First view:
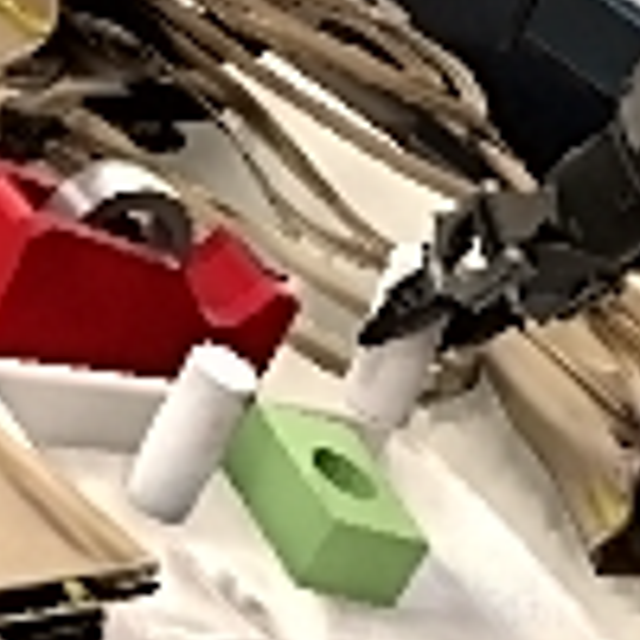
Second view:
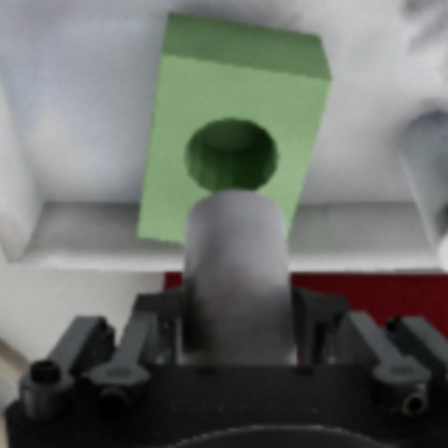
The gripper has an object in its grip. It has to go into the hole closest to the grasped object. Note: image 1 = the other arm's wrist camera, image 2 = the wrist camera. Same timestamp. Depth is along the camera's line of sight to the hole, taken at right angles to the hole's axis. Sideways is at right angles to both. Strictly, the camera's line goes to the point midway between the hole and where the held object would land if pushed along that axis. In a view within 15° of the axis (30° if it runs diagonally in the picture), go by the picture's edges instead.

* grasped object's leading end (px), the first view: [373, 411]
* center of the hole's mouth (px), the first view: [344, 474]
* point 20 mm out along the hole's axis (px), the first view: [363, 440]
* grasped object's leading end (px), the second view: [234, 218]
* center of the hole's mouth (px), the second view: [231, 158]
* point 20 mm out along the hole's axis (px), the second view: [232, 188]
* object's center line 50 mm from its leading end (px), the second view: [237, 337]
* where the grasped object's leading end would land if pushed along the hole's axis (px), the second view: [233, 163]
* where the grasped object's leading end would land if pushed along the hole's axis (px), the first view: [340, 470]
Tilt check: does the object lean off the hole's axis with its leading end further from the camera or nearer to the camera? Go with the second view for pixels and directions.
nearer
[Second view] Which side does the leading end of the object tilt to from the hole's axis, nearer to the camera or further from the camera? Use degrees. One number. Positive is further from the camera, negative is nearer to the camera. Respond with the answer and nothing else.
-9
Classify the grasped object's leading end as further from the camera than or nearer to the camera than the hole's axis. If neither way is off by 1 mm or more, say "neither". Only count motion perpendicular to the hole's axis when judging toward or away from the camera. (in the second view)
further
